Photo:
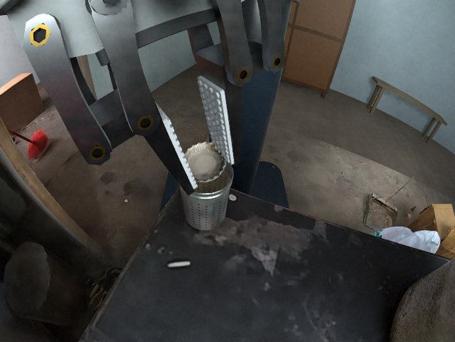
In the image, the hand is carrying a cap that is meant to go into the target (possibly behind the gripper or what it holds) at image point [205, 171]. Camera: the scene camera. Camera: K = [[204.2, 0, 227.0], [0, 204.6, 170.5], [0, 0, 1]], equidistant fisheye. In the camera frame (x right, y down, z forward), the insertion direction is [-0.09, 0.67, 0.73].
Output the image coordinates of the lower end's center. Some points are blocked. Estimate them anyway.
(205, 165)

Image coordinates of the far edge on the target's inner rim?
(205, 152)

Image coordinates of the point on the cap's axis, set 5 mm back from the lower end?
(204, 161)

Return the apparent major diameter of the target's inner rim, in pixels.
55

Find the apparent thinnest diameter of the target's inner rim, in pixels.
41

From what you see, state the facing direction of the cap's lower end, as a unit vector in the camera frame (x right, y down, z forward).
[0.06, 0.51, 0.86]

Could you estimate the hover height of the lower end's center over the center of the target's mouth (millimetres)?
6

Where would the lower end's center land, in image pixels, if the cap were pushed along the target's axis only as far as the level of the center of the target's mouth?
(205, 171)

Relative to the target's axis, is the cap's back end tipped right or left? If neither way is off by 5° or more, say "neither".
Left

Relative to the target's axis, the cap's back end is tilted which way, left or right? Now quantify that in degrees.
9.0° left

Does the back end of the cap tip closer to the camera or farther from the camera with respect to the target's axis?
Closer
